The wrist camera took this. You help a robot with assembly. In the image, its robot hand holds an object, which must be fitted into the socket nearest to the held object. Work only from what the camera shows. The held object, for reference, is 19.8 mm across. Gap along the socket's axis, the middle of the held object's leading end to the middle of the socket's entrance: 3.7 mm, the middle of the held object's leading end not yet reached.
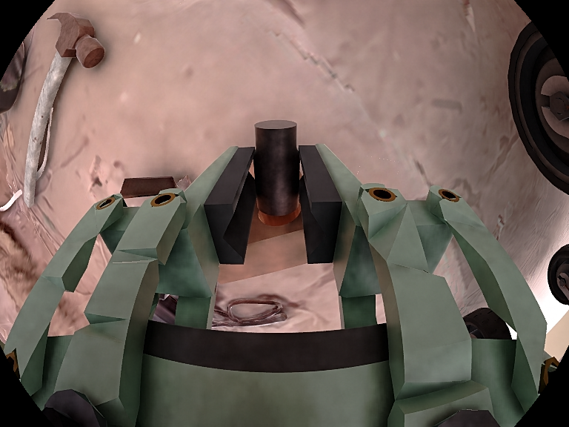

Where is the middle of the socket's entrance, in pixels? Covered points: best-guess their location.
(279, 209)

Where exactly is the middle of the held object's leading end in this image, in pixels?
(277, 203)

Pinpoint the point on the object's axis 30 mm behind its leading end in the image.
(276, 142)

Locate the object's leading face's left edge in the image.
(257, 205)

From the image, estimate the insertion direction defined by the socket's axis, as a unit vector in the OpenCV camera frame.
[0.19, 0.71, 0.68]

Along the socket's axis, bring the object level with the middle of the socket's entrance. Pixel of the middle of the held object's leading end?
(279, 209)

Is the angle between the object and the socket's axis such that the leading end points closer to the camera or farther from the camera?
closer

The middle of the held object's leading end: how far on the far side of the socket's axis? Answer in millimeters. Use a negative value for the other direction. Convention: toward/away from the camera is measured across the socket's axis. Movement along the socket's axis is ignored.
1

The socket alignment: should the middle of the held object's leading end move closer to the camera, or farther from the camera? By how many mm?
closer, 1 mm

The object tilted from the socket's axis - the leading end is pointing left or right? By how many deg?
left, 11.7 deg

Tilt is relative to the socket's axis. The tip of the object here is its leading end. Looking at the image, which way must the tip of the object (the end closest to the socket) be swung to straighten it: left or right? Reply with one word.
right

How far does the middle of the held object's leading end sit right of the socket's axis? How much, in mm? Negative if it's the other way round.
0
